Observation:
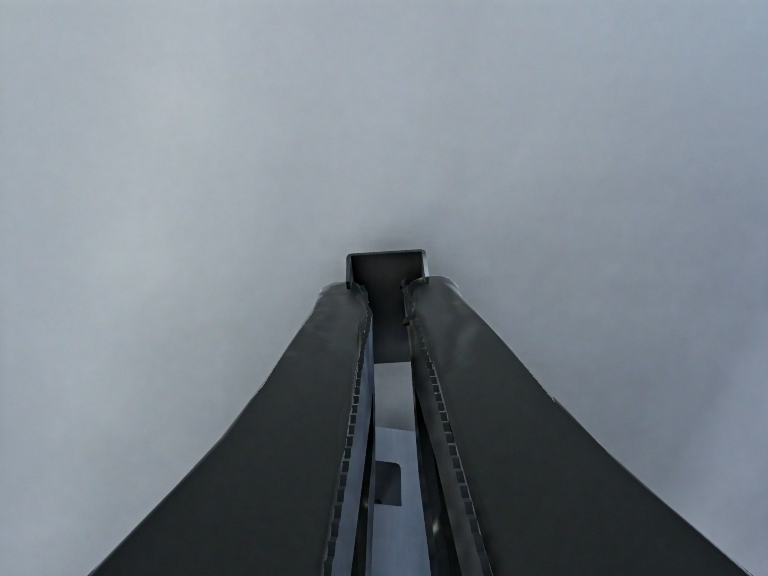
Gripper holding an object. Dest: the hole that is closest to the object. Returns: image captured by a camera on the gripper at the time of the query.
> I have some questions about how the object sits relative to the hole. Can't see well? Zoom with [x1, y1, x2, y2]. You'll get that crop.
[240, 170, 590, 520]
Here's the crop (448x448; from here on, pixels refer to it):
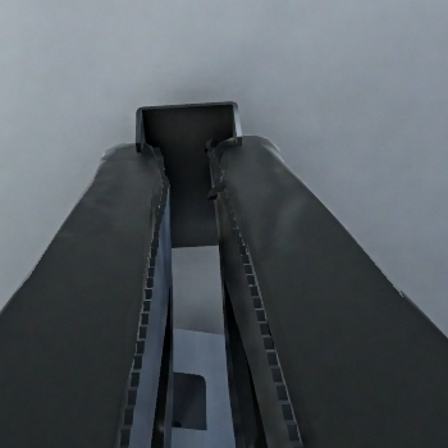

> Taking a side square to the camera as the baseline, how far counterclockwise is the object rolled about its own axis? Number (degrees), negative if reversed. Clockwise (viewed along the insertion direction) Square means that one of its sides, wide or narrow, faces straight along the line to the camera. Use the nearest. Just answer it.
-1

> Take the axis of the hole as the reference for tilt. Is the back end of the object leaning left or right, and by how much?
Left, 15°

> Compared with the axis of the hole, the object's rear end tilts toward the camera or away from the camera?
toward

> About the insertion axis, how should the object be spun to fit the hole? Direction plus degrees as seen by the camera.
CW 2°

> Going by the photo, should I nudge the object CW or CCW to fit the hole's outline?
Nudge it 2° CW.

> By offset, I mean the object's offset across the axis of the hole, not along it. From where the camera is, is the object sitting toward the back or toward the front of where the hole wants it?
back

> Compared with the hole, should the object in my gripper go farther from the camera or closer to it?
It should go closer to the camera.
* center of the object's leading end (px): (197, 261)
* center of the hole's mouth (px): (158, 396)
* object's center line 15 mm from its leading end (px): (190, 167)
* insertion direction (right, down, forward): [-0.23, 0.70, 0.67]
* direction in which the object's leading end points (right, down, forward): [0.05, 0.71, 0.70]
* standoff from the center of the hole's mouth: 14.1 mm
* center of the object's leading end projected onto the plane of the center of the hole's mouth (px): (169, 328)
